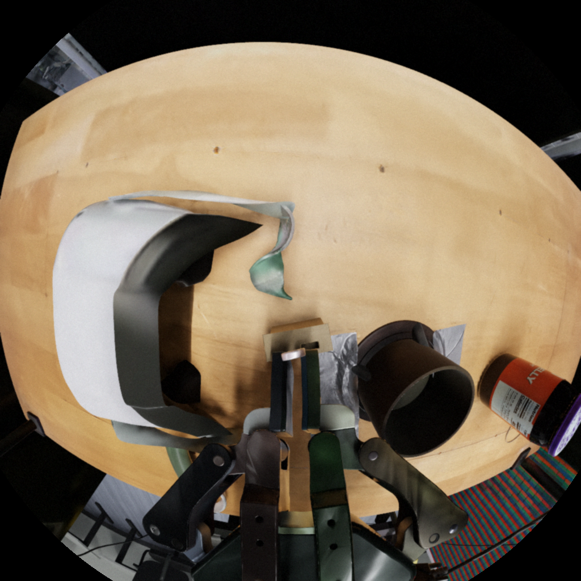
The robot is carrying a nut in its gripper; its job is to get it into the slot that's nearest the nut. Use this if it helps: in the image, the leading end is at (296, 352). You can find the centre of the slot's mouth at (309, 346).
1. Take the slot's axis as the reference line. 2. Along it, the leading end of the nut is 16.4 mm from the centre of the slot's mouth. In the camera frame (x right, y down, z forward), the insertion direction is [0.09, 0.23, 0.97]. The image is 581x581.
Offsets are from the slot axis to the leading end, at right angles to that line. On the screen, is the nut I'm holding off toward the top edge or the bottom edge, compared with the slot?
bottom
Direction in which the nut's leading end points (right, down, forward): [0.09, 0.22, 0.97]
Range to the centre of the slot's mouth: 13.5 cm
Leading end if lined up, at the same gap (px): (309, 346)
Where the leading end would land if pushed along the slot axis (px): (298, 351)
